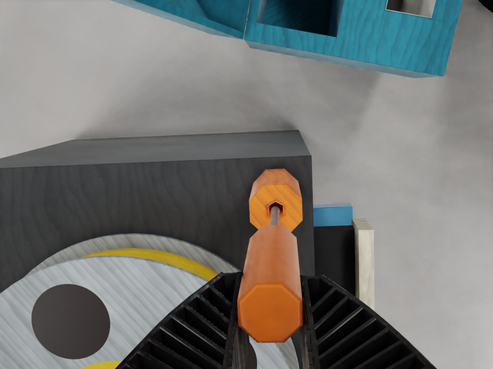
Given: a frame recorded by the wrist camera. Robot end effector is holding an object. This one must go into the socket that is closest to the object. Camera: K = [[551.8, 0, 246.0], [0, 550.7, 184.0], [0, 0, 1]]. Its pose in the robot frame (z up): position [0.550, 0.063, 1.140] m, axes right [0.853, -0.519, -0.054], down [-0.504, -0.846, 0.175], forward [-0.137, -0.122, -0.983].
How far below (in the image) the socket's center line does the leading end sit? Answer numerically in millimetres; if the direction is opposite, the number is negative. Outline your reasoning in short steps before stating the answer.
Leading end at [275, 209], socket at [275, 210]
Gap along the axis ≈ 14.6 mm
Pushed straight in, it lands at [275, 202]
Its miss has a component of 8.3 px toward the top of the picture
Scale that way ≈ 2.35 px/mm
Offset = 8.3 / 2.35 = 3.5 mm
Final answer: -3.5
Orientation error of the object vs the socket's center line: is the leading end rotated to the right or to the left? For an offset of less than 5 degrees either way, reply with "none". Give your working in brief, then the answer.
Leading end at [275, 209]
50 mm back along its center line: [273, 248]
If it were straight, that would be at [274, 246]
The difference has a component of 1.5 px to the left
At about 3.34 px/mm, that's 1.5 / 3.34 = 0.4 mm
Its rear end leans asin(0.4 / 50) = 0° that way
Final answer: none
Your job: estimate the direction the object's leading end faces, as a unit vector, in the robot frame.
[0.01, 0.00, -1.00]
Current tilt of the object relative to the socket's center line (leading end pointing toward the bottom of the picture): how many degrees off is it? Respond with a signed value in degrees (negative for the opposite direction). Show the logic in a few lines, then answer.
Leading end at [275, 209]
50 mm back along its center line: [273, 248]
If it were straight, that would be at [274, 246]
The difference has a component of 1.7 px toward the bottom of the picture
At about 3.21 px/mm, that's 1.7 / 3.21 = 0.5 mm
Its rear end leans asin(0.5 / 50) = 1° that way, so its leading end points toward the top of the picture
Final answer: -1
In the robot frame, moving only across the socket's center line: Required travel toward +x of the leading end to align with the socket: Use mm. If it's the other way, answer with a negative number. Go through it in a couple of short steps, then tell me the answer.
Move to the right ≈ 0.2 mm, along [0.85, -0.52, 0.00]
Move toward the bottom of the picture ≈ 3.5 mm, along [-0.52, -0.85, 0.00]
x: 0.2 × 0.85 + 3.5 × -0.52 = -1.6 mm
Final answer: -1.6
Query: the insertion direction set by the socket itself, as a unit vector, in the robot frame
[0.00, 0.00, -1.00]
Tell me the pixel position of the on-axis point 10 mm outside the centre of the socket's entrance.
[275, 216]
